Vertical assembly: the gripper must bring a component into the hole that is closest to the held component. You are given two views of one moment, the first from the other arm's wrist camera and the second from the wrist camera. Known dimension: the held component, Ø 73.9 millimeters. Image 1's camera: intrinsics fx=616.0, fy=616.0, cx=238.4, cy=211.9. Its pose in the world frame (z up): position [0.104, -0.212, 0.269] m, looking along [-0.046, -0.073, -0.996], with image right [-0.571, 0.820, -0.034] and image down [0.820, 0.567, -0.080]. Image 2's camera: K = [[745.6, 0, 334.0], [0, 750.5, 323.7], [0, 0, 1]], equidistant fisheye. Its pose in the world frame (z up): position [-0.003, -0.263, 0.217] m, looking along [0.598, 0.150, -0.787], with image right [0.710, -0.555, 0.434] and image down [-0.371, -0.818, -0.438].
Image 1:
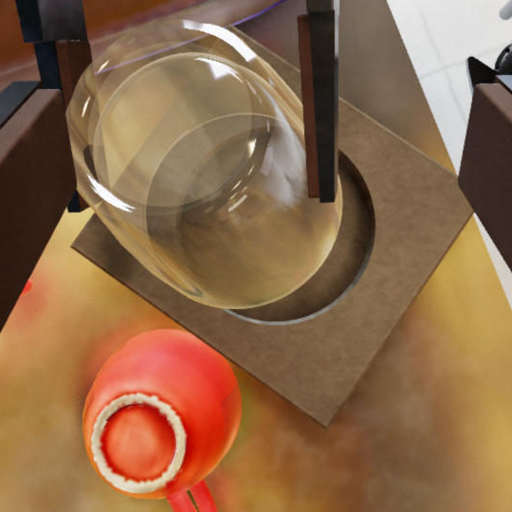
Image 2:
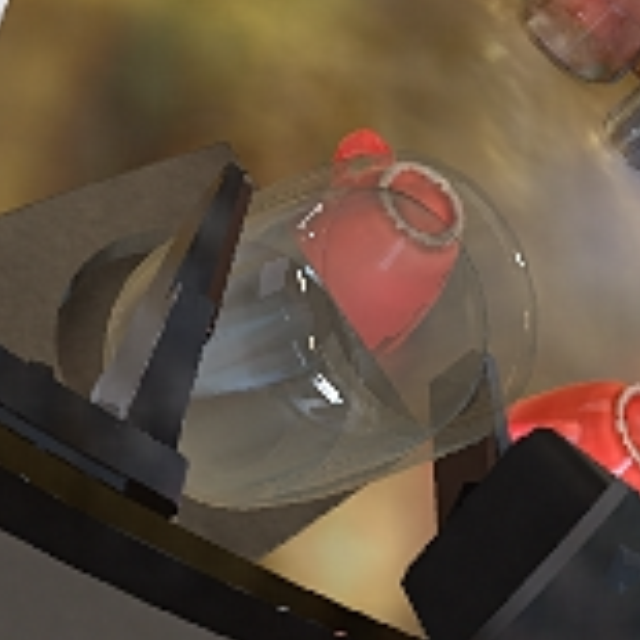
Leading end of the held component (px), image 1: [238, 205]
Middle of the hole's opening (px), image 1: [275, 224]
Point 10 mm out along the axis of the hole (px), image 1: [275, 222]
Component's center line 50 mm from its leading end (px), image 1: [199, 160]
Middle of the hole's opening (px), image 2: [189, 344]
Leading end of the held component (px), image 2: [240, 365]
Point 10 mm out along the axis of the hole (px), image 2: [199, 328]
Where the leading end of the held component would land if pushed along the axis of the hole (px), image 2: [225, 383]
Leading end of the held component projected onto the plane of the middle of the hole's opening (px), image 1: [239, 208]

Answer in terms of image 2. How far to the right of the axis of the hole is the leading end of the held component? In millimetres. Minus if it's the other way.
11.1

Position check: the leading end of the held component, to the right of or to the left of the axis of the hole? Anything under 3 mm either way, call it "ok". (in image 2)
Right

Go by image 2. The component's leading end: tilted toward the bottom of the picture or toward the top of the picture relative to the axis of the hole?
Up

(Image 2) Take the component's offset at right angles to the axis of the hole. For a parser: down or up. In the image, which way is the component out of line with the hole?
down

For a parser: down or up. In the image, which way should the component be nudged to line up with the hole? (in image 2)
up

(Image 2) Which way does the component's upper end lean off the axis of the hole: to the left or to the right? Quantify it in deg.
Right, 7°

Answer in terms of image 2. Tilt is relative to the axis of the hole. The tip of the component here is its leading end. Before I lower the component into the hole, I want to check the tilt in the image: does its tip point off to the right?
No

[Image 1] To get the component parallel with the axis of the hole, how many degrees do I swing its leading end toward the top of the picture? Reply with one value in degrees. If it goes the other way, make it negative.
10
